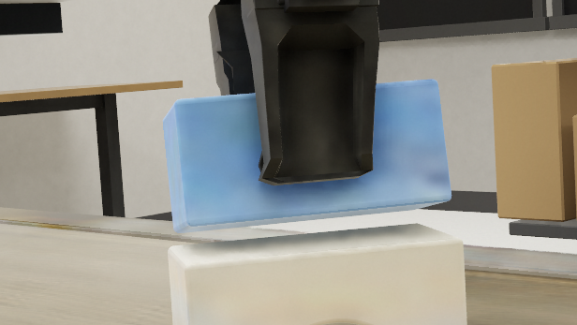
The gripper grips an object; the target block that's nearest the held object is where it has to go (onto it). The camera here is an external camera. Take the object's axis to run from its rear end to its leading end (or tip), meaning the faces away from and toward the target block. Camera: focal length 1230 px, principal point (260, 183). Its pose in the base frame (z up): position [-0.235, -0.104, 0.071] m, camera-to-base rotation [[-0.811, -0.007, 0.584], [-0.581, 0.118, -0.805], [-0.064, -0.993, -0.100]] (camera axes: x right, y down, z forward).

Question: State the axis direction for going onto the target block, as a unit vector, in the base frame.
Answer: [0.00, 0.00, -1.00]
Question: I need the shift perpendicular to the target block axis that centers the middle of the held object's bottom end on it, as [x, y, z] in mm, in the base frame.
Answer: [-4.3, 6.4, 0.0]
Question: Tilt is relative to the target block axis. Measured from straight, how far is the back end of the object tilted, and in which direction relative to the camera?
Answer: 10°, away from the camera
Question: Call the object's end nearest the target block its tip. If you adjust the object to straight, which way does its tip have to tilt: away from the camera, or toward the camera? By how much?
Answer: Away from the camera, 10 degrees
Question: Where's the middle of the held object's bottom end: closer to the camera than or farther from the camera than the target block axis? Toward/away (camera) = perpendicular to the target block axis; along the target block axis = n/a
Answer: Farther
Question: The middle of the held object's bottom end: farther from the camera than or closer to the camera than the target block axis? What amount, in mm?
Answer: 8 mm farther
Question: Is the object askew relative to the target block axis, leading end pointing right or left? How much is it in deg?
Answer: 3° right
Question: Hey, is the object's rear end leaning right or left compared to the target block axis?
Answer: Left
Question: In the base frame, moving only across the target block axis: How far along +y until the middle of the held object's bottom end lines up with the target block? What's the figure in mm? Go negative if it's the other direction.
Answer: 6
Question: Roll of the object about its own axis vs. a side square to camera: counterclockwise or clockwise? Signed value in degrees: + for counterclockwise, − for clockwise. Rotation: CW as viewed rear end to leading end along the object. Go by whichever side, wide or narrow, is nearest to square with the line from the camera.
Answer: 13
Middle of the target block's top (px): (311, 241)
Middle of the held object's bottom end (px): (309, 217)
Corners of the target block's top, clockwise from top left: (167, 245), (420, 222), (464, 237), (184, 264)
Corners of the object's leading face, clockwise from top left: (173, 234), (187, 226), (454, 200), (416, 210)
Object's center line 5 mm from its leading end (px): (307, 196)
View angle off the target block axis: 81°
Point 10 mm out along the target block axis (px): (308, 197)
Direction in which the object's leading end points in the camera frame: [0.11, 0.99, -0.08]
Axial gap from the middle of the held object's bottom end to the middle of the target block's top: 4 mm
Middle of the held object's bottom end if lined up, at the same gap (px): (310, 222)
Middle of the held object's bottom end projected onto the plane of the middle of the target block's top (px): (310, 236)
